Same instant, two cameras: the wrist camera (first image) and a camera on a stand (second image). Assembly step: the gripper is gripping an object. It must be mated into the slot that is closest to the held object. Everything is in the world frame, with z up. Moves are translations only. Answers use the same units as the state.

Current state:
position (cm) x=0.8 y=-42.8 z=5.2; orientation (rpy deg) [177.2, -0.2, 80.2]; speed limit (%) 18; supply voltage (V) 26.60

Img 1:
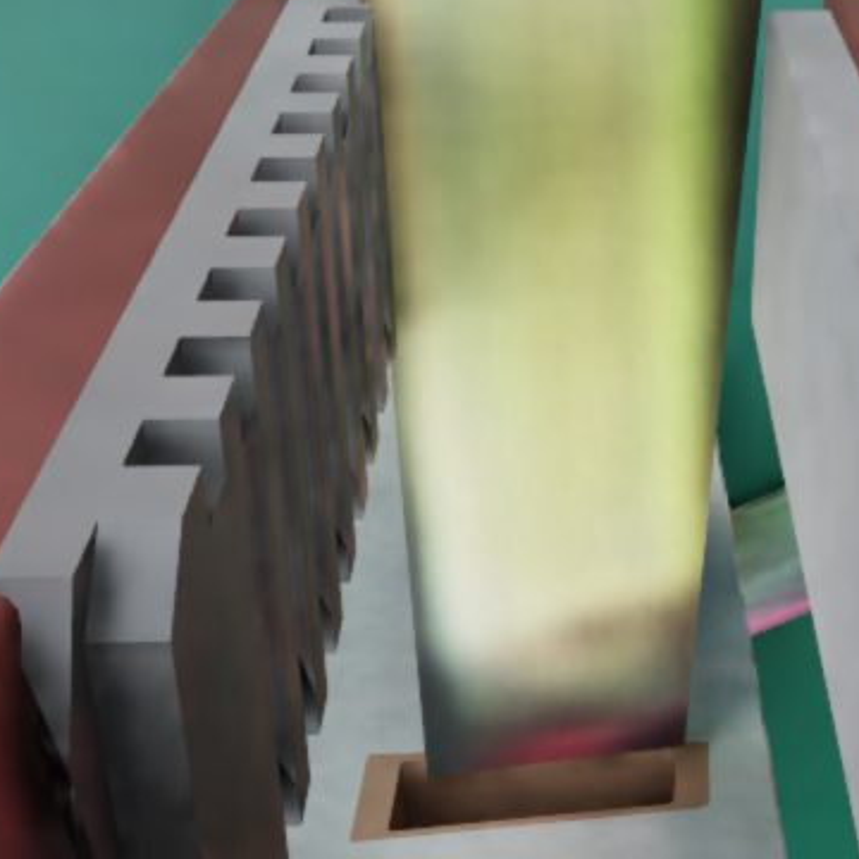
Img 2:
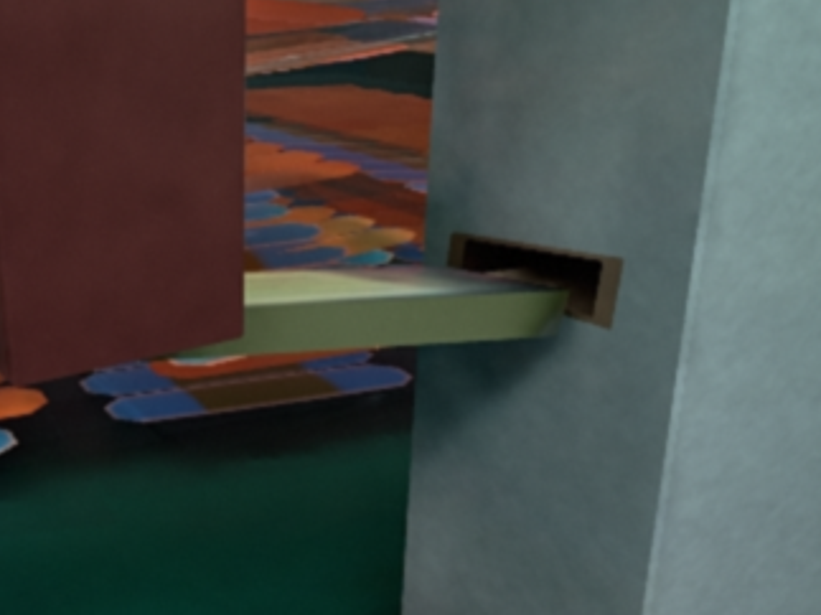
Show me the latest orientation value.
[177.2, -0.2, 80.2]

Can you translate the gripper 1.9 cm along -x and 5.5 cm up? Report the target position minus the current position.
x=-1.9 y=0.0 z=5.5
